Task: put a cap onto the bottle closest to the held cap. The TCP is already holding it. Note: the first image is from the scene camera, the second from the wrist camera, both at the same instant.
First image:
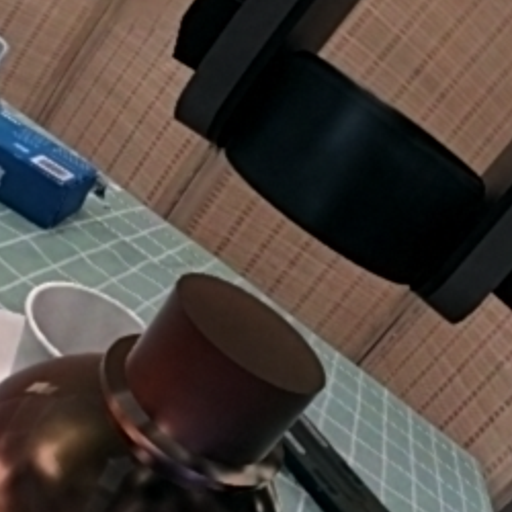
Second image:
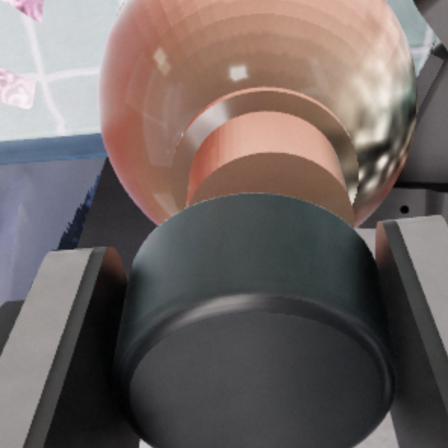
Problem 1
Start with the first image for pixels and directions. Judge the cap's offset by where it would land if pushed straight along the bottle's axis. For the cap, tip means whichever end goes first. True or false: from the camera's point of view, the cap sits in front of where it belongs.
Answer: False

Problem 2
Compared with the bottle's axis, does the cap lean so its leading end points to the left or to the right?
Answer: right

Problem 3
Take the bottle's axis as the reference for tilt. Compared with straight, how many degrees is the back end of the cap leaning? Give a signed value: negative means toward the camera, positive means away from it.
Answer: -3°

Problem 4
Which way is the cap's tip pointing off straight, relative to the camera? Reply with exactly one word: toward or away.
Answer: away
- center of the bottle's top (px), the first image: (254, 329)
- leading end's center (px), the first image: (321, 211)
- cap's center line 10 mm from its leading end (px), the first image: (367, 151)
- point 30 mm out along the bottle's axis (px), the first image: (394, 154)
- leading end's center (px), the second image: (255, 297)
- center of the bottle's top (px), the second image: (270, 230)
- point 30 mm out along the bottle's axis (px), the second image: (283, 377)
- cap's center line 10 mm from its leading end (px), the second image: (256, 357)
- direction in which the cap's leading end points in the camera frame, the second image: [-0.04, -0.67, 0.74]
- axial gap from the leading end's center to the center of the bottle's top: 18.1 mm
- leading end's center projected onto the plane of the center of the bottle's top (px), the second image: (251, 219)
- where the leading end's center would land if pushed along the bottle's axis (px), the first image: (243, 313)
